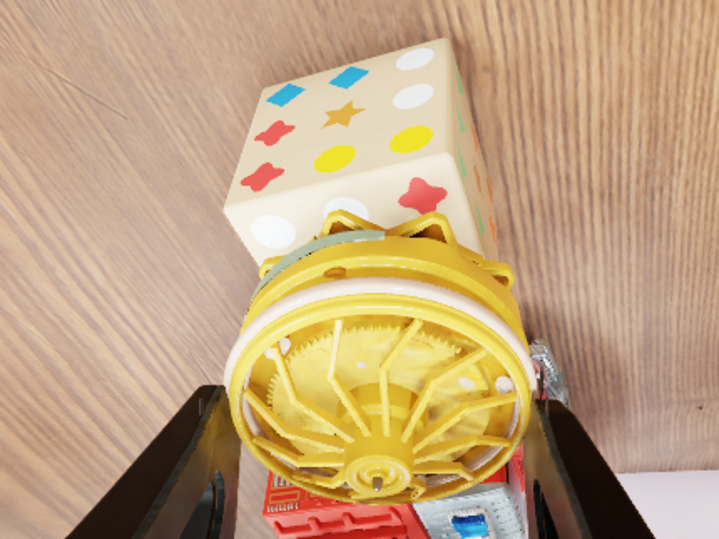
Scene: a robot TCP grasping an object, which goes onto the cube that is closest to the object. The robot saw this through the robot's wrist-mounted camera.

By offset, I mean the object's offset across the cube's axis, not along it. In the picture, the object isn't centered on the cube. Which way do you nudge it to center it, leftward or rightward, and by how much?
Leftward, 3 mm
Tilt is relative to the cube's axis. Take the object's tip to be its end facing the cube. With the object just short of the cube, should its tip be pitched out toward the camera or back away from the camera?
Out toward the camera
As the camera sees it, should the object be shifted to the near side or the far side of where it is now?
the far side
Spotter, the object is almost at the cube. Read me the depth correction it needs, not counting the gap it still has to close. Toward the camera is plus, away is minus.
-11 mm
